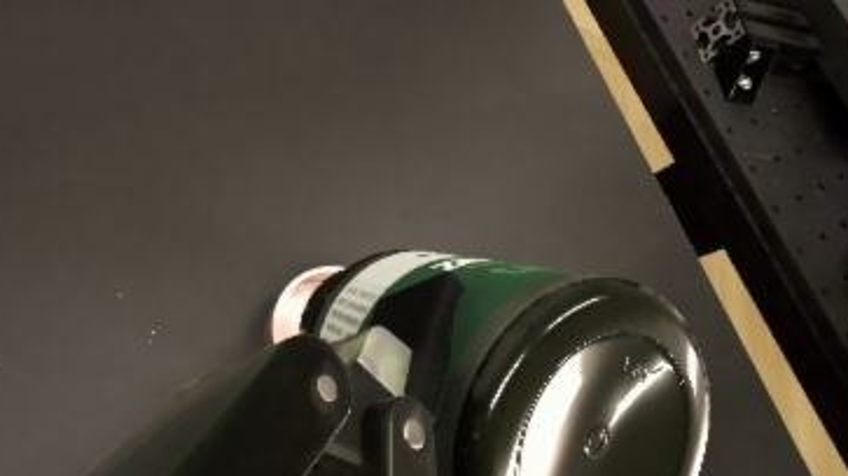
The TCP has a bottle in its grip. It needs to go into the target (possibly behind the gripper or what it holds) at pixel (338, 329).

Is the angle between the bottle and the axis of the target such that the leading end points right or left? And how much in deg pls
left, 6°

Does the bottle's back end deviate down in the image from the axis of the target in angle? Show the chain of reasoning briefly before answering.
Leading end at (360, 329)
50 mm back along its center line: (432, 363)
If it were straight, that would be at (419, 291)
The difference has a component of 67.3 px down in the image
At about 3.37 px/mm, that's 67.3 / 3.37 = 20.0 mm
Its back end leans asin(20.0 / 50) = 24° that way, so its leading end points up in the image
Answer: yes

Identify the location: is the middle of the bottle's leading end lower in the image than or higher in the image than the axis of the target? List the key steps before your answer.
Leading end at (360, 329), target at (338, 329)
Gap along the axis ≈ 18.6 mm
Pushed straight in, it lands at (343, 340)
Its miss has a component of 10.5 px down in the image
Scale that way ≈ 2.46 px/mm
Offset = 10.5 / 2.46 = 4.3 mm
Answer: lower

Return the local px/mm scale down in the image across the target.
2.4

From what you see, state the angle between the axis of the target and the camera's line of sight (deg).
22°

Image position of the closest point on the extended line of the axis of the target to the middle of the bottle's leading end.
(354, 318)

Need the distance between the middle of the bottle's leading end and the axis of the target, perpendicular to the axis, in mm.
4.9 mm
